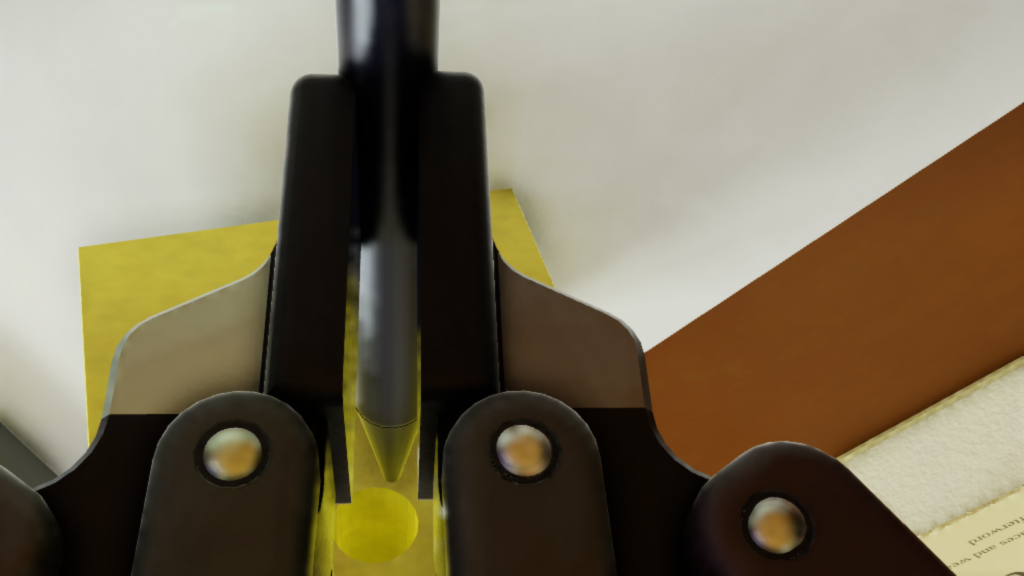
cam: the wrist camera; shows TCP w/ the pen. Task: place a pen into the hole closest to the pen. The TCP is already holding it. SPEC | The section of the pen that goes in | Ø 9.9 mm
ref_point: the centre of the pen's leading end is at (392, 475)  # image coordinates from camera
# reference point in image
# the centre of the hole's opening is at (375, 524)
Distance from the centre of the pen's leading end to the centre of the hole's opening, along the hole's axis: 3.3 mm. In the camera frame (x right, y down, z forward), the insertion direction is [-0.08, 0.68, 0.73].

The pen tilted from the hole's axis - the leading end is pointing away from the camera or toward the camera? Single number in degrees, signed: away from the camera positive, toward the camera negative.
1
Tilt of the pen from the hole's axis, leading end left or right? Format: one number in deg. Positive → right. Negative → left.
1
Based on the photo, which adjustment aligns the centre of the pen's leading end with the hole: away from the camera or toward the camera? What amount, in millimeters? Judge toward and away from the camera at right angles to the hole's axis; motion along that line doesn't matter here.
toward, 6 mm
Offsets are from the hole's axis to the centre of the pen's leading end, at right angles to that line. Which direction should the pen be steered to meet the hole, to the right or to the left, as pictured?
It should be steered to the left.
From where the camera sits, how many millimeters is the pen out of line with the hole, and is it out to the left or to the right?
2 mm, to the right
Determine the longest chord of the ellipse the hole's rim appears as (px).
87 px
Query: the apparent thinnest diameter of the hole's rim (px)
75 px
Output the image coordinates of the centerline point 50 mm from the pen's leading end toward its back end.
(390, 235)
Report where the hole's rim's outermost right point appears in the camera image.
(418, 523)
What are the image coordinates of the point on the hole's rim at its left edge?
(331, 525)
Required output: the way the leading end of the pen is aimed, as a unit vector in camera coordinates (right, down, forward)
[-0.07, 0.68, 0.73]
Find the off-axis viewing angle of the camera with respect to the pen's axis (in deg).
33 degrees
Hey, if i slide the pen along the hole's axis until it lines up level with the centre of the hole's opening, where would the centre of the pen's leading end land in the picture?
(391, 487)
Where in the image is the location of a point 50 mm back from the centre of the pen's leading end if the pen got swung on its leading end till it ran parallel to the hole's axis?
(394, 232)
